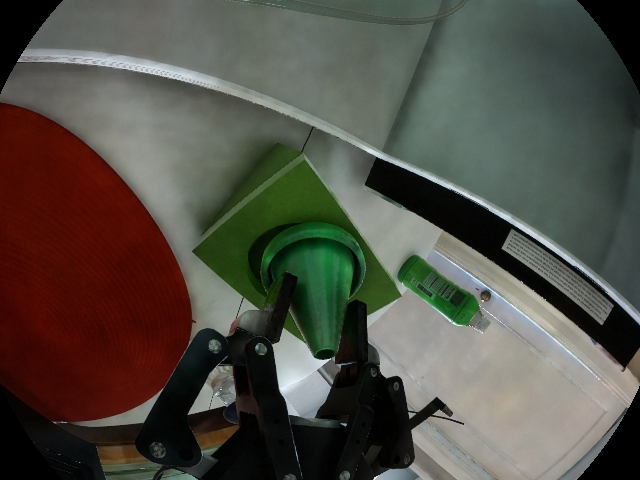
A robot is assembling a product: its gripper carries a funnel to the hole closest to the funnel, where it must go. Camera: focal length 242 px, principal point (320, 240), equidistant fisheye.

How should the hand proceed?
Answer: Move the funnel 11.2 mm left and 0.9 mm away from the camera. Then push it straight in.
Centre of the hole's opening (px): (296, 269)
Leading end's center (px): (312, 267)
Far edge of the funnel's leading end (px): (315, 302)
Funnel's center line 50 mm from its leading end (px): (321, 324)
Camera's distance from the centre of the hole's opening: 16.7 cm
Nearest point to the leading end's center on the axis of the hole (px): (296, 269)
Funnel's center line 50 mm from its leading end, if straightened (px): (320, 323)
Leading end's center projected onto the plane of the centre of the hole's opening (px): (312, 266)
